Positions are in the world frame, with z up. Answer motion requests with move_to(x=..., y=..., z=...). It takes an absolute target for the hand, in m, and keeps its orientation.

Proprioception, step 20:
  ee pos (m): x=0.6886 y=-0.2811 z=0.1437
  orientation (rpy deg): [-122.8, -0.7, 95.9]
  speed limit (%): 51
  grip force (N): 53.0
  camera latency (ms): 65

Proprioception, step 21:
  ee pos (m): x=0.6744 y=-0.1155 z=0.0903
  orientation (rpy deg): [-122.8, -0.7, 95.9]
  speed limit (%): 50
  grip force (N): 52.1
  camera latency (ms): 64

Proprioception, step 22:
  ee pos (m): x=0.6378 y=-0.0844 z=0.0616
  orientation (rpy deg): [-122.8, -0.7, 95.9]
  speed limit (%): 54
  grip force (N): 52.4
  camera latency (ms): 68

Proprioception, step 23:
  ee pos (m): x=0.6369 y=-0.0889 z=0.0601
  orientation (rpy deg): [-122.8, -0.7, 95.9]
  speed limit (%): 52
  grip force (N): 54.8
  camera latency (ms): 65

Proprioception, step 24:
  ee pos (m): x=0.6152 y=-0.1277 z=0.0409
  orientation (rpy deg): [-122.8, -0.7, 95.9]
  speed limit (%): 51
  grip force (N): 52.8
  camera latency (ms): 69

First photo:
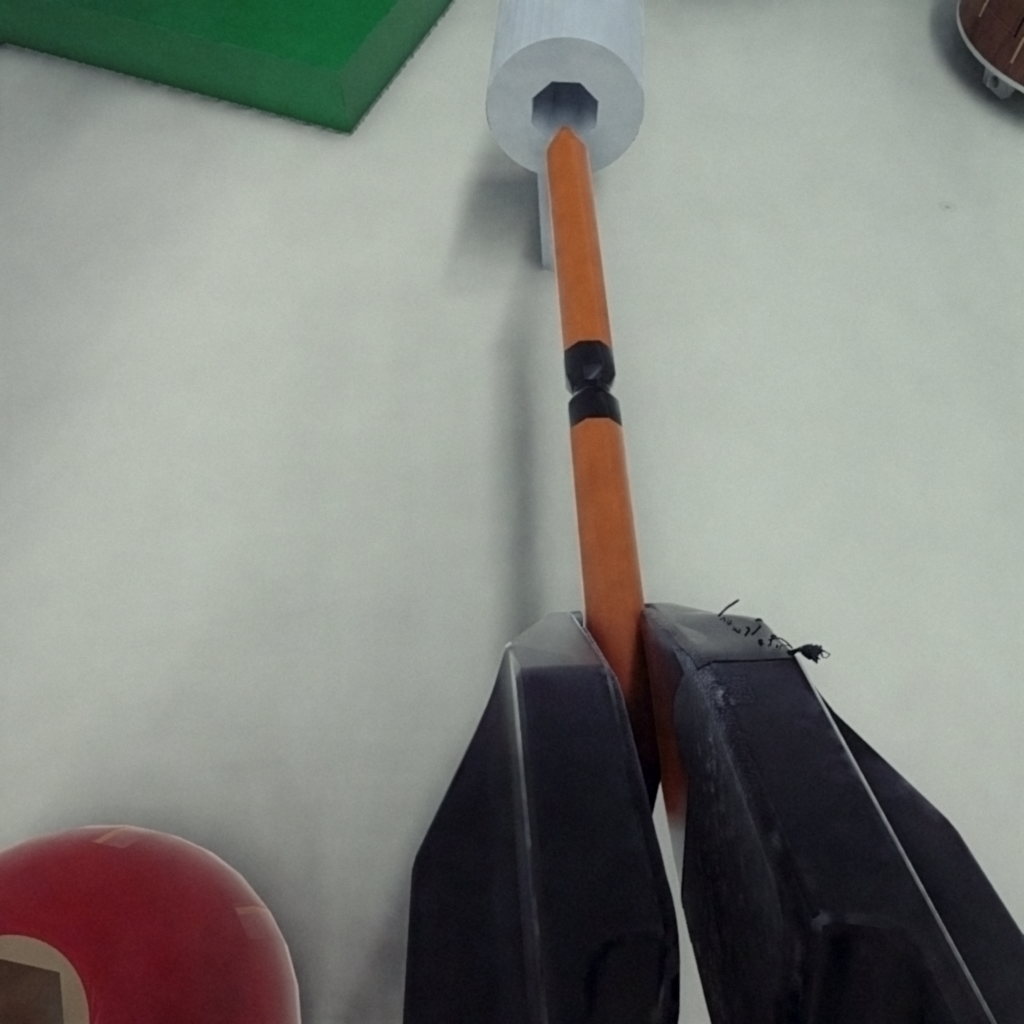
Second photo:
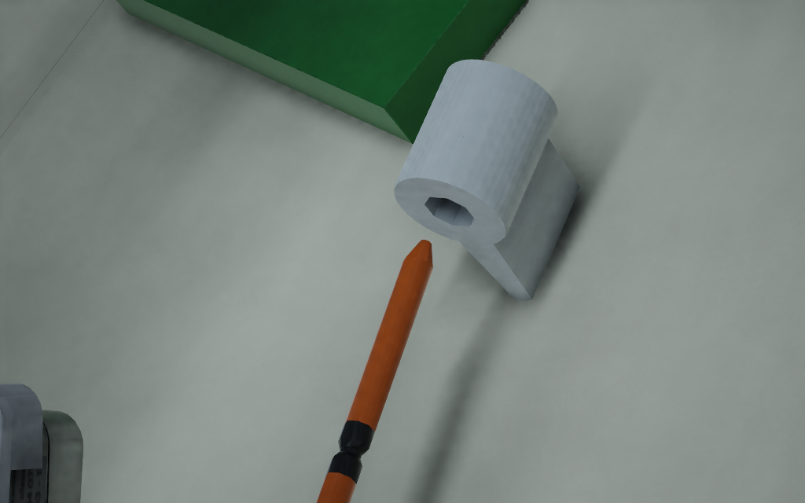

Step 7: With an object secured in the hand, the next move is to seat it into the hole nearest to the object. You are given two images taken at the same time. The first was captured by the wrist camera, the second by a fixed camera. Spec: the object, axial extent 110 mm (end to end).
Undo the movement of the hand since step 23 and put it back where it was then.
move_to(x=0.6369, y=-0.0889, z=0.0601)
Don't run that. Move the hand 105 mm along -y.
move_to(x=0.6152, y=-0.2327, z=0.0409)
